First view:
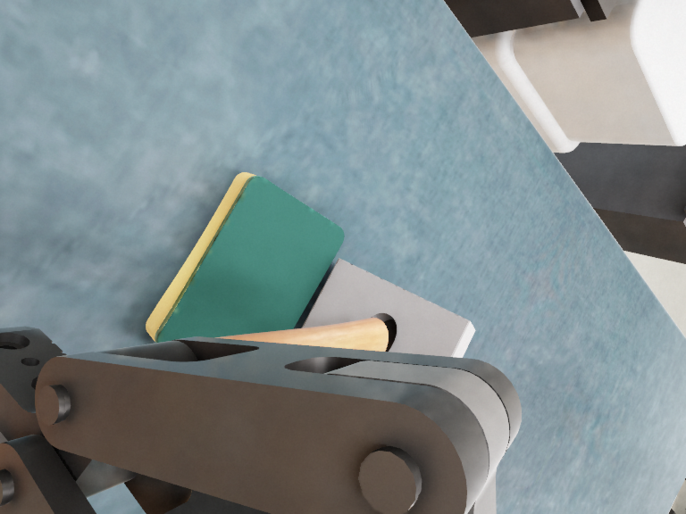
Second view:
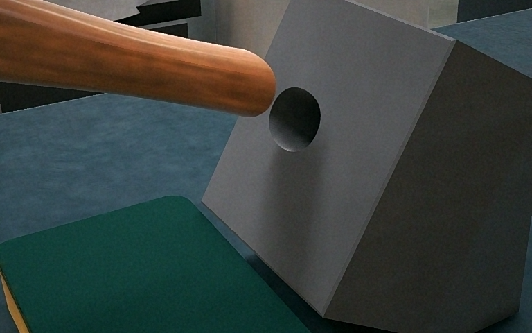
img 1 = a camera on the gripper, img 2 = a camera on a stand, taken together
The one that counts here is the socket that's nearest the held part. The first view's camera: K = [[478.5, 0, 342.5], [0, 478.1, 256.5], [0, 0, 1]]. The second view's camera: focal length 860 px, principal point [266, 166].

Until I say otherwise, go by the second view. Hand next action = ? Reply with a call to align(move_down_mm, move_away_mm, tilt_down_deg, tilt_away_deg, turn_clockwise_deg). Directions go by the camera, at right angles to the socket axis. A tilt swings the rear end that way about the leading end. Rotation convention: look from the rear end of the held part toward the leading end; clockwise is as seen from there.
align(5.4, 4.4, -7, 16, 0)
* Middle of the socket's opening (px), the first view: [376, 336]
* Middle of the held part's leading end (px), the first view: [371, 342]
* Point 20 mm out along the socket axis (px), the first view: [367, 332]
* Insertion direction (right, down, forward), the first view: [0.32, 0.26, 0.91]
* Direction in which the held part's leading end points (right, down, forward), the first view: [0.51, 0.04, 0.86]
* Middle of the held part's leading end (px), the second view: [246, 83]
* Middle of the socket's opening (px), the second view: [293, 119]
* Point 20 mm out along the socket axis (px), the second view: [247, 101]
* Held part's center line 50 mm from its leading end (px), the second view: [125, 60]
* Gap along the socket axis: 26 mm
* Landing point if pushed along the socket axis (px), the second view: [306, 106]
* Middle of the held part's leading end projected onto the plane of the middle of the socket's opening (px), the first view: [382, 346]
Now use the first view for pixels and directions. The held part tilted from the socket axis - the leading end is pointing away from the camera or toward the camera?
Toward
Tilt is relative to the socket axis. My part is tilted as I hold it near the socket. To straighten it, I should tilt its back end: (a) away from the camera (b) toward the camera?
b
